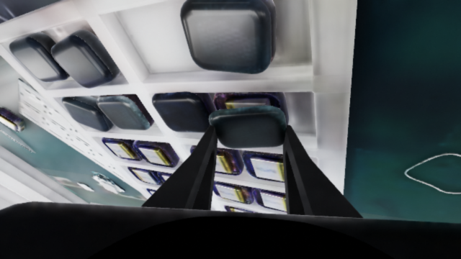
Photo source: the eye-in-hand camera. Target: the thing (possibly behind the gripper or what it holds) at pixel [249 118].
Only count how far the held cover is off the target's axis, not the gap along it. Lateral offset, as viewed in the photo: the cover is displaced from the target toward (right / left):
Right
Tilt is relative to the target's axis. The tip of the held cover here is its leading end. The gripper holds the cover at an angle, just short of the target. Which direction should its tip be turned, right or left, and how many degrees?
Right, 12.8 degrees
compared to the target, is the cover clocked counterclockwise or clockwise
clockwise
